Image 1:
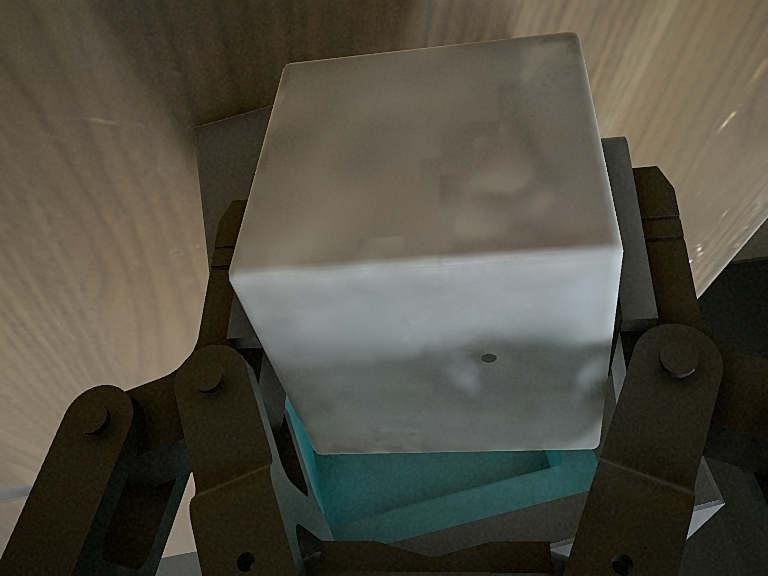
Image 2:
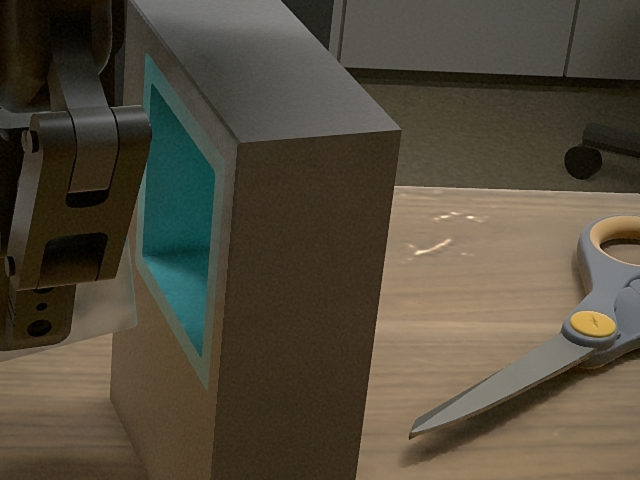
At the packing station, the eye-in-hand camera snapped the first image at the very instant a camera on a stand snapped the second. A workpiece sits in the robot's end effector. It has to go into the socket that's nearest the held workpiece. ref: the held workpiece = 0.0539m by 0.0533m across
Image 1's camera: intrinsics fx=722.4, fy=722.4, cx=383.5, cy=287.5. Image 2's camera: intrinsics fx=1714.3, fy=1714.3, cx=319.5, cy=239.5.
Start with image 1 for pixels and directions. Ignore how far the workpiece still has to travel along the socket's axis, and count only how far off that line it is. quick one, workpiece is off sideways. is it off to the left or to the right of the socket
to the right
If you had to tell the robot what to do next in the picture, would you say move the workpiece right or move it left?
I'd say move it left.
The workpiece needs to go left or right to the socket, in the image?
Left
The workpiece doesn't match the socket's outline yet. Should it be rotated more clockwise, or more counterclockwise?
It should be rotated more counterclockwise.
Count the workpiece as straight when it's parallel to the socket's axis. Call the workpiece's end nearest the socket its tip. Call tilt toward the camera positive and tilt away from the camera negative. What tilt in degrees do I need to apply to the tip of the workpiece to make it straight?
-11°
